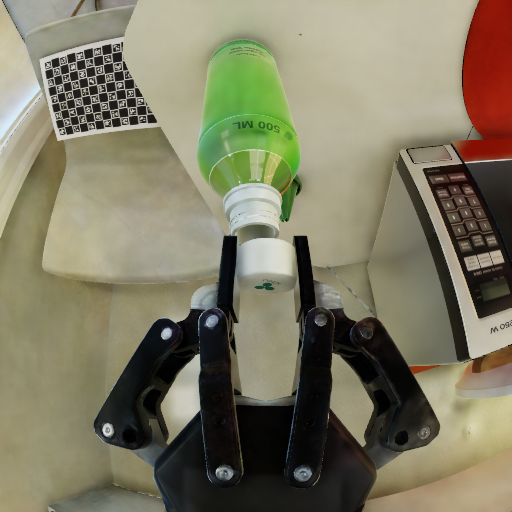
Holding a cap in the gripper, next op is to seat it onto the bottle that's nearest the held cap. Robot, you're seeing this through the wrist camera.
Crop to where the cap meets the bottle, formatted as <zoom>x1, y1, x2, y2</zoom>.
<zoom>210, 190, 320, 300</zoom>
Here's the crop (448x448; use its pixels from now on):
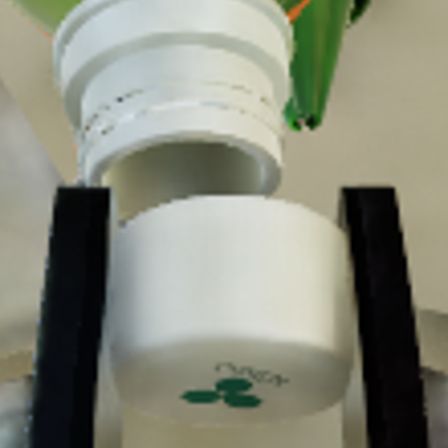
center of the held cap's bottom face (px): [230, 255]
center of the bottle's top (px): [184, 185]
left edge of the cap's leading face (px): [108, 256]
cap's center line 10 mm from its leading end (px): [230, 329]
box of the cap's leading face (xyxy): [108, 189, 353, 308]
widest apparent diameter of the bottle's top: 196 px
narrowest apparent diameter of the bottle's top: 97 px
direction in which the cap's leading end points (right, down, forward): [0.02, -0.88, 0.47]
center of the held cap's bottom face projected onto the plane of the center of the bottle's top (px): [223, 183]
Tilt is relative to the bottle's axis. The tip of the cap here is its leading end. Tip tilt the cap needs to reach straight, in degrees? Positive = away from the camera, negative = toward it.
-3°
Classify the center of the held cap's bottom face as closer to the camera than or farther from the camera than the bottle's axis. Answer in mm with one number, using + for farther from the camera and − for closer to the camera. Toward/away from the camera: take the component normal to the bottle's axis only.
0.3
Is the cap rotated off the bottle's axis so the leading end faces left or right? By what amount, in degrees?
5° right
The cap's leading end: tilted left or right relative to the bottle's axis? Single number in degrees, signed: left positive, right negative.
-5
